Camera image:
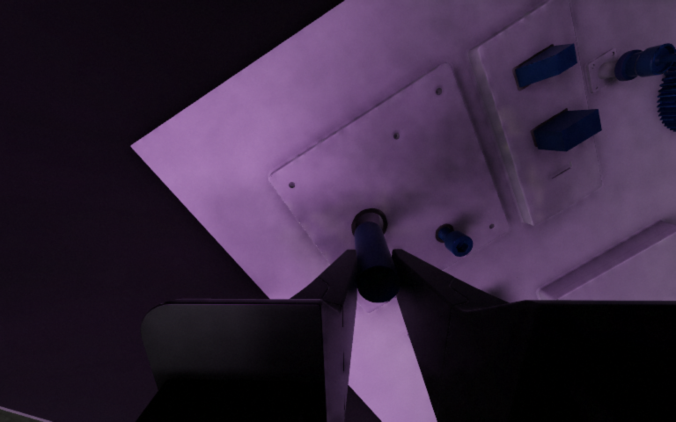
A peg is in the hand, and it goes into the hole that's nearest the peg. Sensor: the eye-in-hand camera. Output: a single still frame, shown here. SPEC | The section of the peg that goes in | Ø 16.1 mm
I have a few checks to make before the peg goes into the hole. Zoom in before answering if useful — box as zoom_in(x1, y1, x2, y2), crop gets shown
zoom_in(310, 200, 420, 310)
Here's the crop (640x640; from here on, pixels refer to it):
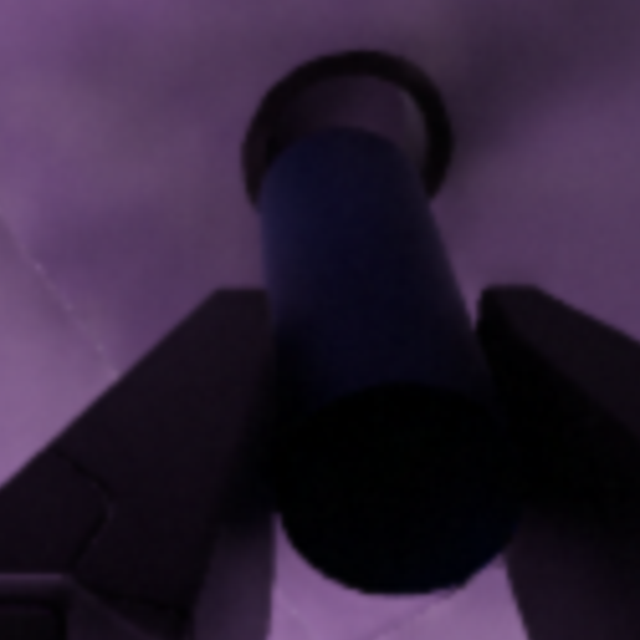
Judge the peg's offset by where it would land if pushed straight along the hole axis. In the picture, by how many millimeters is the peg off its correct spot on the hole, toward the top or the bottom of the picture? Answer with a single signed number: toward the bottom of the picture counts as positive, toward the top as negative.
+2.2 mm
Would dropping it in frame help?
No
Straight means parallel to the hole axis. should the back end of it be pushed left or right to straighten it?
right
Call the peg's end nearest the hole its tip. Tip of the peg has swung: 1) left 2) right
2
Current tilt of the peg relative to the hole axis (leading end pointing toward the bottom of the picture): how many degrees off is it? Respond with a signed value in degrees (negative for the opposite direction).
1.6
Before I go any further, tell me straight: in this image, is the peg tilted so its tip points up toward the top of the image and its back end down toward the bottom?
No
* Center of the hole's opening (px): x=347, y=153
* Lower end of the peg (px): x=340, y=202
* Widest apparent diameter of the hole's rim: 170 px
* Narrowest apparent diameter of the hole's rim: 148 px
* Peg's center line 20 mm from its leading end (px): x=360, y=294
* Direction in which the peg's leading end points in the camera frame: [0.04, -0.29, 0.96]
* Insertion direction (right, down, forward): [-0.14, -0.32, 0.94]
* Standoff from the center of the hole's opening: 7.1 mm
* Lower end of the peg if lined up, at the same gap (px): x=366, y=181
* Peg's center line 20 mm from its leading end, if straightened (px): x=400, y=299
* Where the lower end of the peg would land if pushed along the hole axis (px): x=323, y=174
